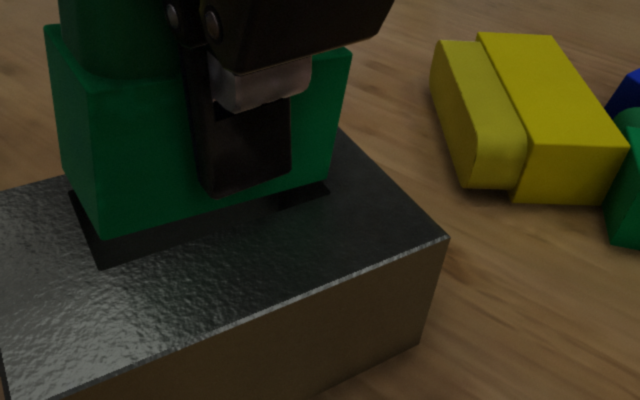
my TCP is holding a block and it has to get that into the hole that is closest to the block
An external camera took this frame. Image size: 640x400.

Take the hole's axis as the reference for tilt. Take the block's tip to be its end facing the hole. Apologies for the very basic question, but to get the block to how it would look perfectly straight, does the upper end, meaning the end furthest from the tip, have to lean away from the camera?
No
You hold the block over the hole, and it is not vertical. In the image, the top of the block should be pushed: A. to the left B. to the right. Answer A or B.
A
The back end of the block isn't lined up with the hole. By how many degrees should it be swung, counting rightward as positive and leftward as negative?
-6°
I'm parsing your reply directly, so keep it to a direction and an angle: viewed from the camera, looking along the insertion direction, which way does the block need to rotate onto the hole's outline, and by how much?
clockwise 4°
